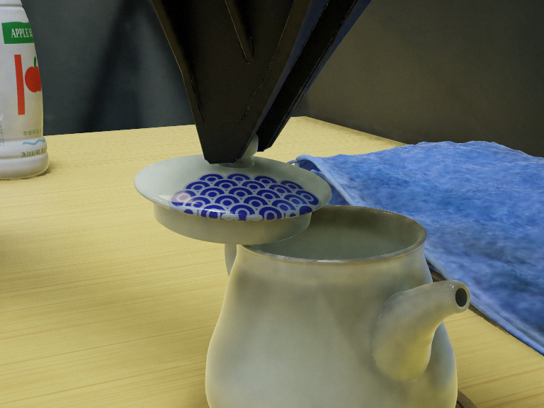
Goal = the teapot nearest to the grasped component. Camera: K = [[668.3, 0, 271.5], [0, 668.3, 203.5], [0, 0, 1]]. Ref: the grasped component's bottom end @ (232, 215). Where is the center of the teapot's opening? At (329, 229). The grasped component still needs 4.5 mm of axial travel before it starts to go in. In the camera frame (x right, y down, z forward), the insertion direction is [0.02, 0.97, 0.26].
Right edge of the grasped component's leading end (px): (310, 221)
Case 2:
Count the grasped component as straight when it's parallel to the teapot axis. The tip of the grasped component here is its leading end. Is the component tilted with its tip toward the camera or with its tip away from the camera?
It's tilted 4° with its tip away from the camera.
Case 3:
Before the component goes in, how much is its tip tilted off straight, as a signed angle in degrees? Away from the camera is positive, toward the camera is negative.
+4°
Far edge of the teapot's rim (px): (323, 205)
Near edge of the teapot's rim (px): (336, 259)
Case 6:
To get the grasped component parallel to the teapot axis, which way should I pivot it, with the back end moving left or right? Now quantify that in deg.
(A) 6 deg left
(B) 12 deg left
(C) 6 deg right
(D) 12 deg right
A
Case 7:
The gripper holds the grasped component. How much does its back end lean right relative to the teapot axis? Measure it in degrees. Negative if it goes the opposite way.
+6
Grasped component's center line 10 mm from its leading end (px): (233, 186)
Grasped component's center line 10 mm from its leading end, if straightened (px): (230, 186)
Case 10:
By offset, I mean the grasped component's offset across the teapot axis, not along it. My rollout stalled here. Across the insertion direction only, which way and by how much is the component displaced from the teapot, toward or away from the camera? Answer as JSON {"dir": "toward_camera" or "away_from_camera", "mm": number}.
{"dir": "away_from_camera", "mm": 2.2}
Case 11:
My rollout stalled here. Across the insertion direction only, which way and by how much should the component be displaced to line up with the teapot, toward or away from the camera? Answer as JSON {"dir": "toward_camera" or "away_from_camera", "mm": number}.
{"dir": "toward_camera", "mm": 2.2}
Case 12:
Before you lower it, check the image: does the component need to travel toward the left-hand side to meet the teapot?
No
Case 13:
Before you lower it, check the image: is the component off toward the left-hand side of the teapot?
Yes
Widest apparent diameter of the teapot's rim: 180 px
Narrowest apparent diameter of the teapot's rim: 53 px
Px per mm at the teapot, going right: 3.1
